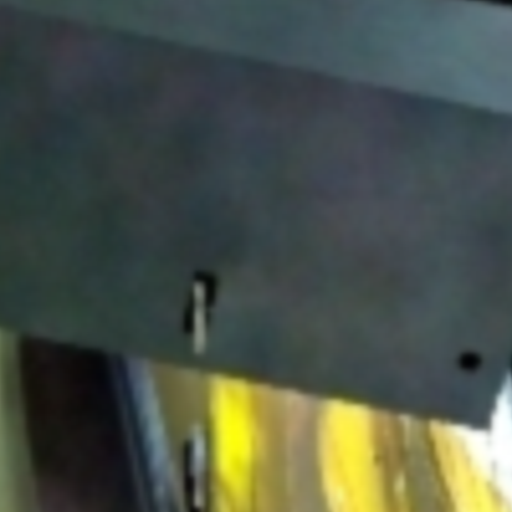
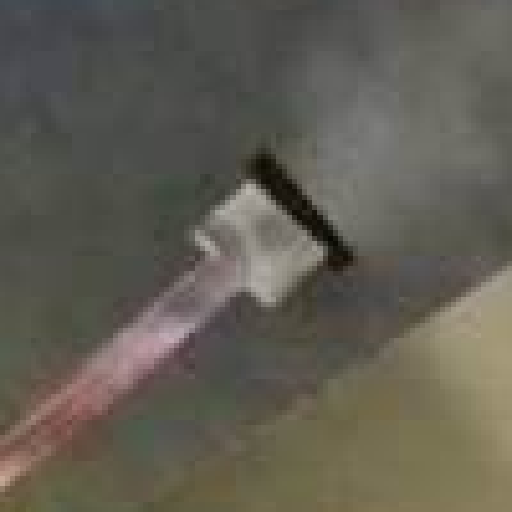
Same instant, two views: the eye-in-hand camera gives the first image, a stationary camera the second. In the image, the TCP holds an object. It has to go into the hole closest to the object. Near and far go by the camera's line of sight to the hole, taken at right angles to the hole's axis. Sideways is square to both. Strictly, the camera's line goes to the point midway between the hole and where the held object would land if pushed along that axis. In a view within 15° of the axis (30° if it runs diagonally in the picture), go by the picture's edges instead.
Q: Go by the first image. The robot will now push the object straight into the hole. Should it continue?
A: Not yet. Swing the object's rear end 5° left, pivoting on its leading end. Turn it 12° clockwise, as seen from its rear end. Then slide it straight in.
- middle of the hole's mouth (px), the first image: [200, 304]
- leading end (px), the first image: [199, 306]
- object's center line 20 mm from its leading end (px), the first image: [200, 384]
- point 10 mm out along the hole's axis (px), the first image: [195, 341]
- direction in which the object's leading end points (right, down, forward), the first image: [-0.01, -0.38, 0.92]
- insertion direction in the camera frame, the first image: [0.07, -0.39, 0.92]
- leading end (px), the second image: [287, 219]
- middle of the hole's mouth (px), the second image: [301, 212]
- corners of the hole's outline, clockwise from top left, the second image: [246, 168], [267, 151], [357, 257], [335, 273]
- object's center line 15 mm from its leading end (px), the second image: [146, 339]
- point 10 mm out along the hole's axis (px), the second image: [206, 297]
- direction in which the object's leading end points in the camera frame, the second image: [0.46, -0.48, 0.75]
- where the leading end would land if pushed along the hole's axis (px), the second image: [297, 211]
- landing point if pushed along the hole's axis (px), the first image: [199, 302]
